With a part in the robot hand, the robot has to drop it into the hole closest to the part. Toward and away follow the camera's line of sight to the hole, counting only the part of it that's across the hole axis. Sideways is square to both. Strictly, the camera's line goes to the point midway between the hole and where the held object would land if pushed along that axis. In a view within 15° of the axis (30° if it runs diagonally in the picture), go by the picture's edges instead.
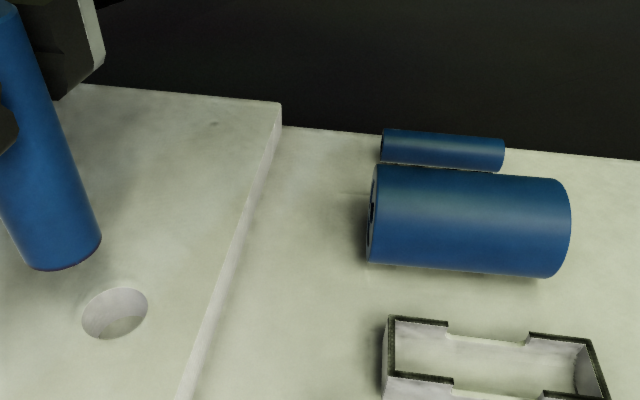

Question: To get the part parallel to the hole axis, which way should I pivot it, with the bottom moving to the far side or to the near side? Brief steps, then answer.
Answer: Bottom at (63, 245)
20 mm back along its center line: (29, 170)
If it were straight, that would be at (30, 172)
The difference has a component of 1.7 px to the far side
At about 2.97 px/mm, that's 1.7 / 2.97 = 0.6 mm
Its back end leans asin(0.6 / 20) = 2° that way, so its bottom points to the near side
Answer: far side
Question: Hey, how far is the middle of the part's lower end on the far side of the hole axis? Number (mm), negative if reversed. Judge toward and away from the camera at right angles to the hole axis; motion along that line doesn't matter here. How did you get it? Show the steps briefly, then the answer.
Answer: Bottom at (63, 245), hole at (115, 311)
Gap along the axis ≈ 32.9 mm
Pushed straight in, it lands at (103, 333)
Its miss has a component of 14.6 px to the near side
Scale that way ≈ 2.91 px/mm
Offset = 14.6 / 2.91 = 5.0 mm
Answer: -5.0
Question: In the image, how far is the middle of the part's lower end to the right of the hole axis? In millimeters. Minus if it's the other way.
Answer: -4.6
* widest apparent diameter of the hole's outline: 69 px
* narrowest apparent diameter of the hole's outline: 47 px
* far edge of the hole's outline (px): (105, 290)
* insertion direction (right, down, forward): [-0.04, 0.75, 0.66]
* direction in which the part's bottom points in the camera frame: [-0.02, 0.77, 0.64]
